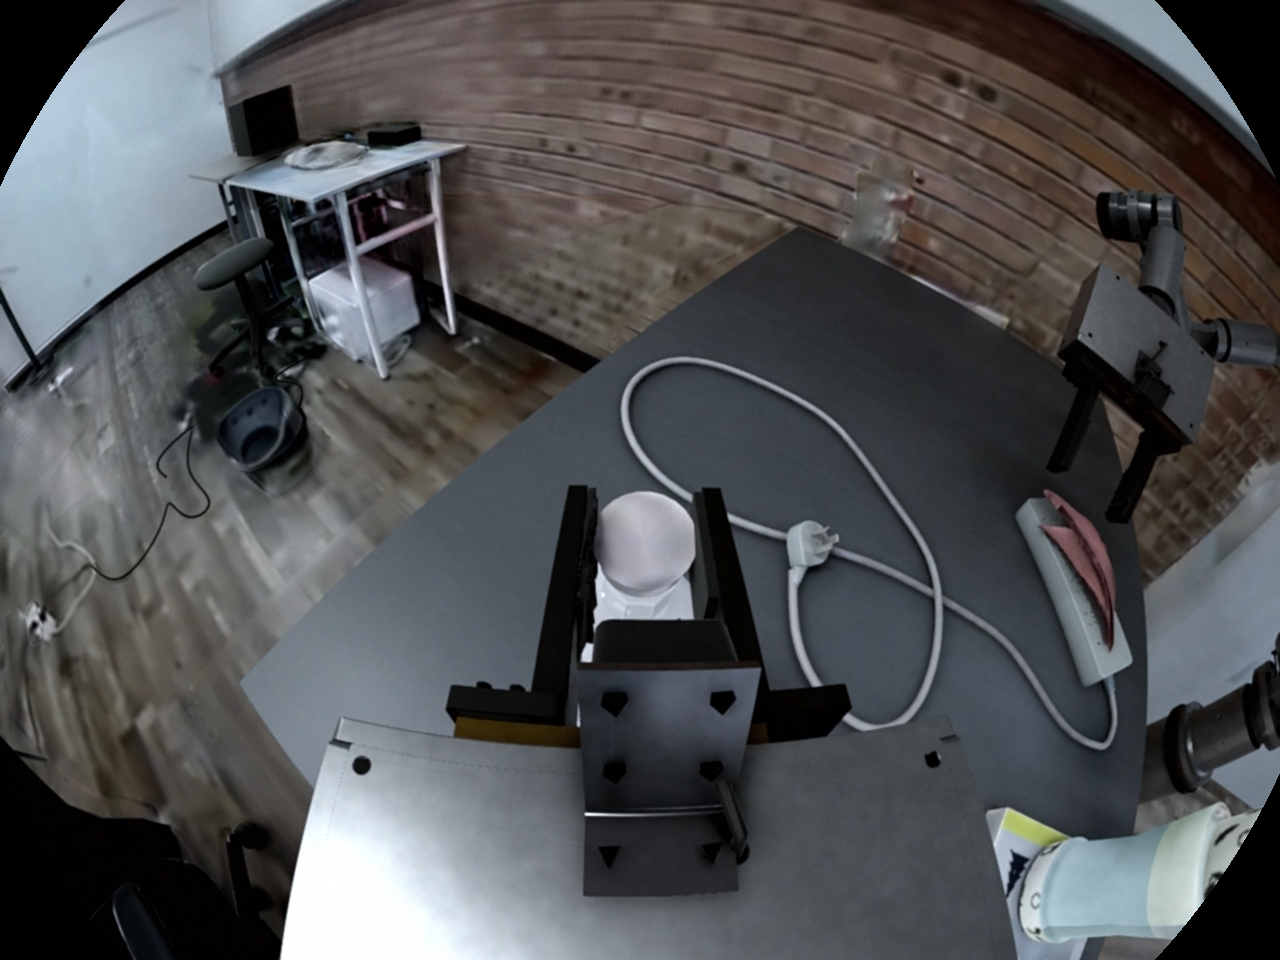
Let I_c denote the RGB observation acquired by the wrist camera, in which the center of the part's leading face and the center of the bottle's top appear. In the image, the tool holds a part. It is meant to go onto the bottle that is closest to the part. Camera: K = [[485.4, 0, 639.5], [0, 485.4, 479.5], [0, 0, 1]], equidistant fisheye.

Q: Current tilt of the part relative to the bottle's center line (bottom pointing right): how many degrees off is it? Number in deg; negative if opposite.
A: 1

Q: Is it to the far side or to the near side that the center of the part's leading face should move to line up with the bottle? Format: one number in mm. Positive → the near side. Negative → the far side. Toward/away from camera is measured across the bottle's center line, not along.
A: 5.2

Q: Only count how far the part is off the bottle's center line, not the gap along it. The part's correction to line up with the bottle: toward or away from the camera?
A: Toward

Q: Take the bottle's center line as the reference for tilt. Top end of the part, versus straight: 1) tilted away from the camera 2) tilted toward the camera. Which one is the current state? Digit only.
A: 2

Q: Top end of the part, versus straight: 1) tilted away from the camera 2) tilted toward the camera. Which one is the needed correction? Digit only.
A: 1

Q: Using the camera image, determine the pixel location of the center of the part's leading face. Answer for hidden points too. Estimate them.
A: [642, 555]

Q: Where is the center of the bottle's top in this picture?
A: [640, 574]

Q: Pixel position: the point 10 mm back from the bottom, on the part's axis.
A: [643, 545]

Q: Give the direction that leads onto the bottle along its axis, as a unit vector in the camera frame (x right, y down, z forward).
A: [-0.09, 0.63, 0.77]

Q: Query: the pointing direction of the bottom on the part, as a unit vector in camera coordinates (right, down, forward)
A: [-0.04, 0.47, 0.88]

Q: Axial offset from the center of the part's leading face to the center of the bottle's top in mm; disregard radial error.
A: 4.8 mm

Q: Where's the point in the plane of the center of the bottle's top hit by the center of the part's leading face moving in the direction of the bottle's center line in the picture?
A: [641, 561]

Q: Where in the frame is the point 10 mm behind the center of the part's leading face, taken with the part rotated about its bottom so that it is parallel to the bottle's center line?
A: [645, 540]
